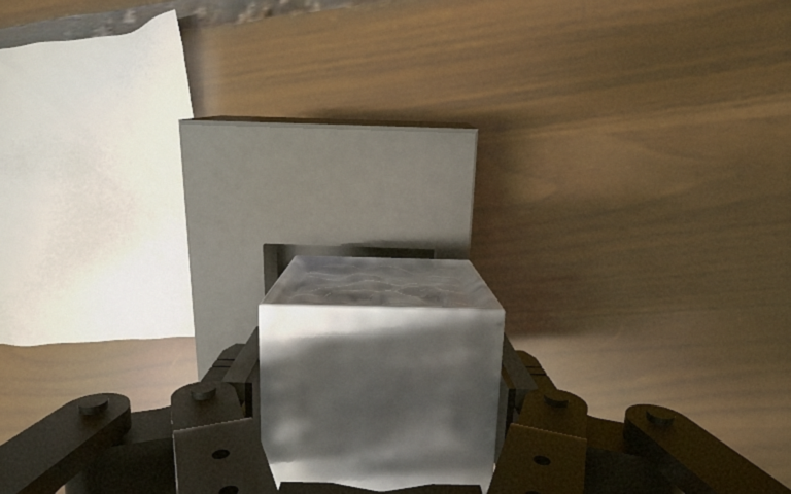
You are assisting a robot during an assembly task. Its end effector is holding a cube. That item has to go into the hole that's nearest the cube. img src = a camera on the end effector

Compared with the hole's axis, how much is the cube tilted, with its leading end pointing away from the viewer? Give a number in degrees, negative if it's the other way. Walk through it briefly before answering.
If it were straight, the cube would be seen about 25° from end-on
It's seen about 20° from end-on
Its back end leans 25 - 20 = 5° toward the viewer, so its leading end points away from the viewer
Answer: 5
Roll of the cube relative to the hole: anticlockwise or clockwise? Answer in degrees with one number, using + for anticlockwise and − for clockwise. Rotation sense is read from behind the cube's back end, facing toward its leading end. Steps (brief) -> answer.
Across its leading end, its midline runs from (294, 335) to (465, 338)
Matched to the hole, that would run from (294, 335) to (465, 338)
So it's rolled about 0°
Answer: 0
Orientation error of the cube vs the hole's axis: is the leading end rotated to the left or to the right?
left
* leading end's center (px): (380, 336)
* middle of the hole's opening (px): (348, 323)
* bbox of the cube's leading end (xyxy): [294, 255, 470, 413]
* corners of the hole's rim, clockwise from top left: (262, 243), (436, 249), (429, 398), (268, 391)
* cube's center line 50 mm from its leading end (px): (379, 414)
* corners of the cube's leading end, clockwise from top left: (294, 255), (470, 259), (461, 413), (295, 410)
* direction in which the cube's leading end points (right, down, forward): [-0.02, -0.19, 0.98]
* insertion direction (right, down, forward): [0.04, -0.27, 0.96]
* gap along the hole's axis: 8.2 mm
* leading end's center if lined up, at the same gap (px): (345, 333)
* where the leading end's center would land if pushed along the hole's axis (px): (382, 326)
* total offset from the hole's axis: 11.0 mm
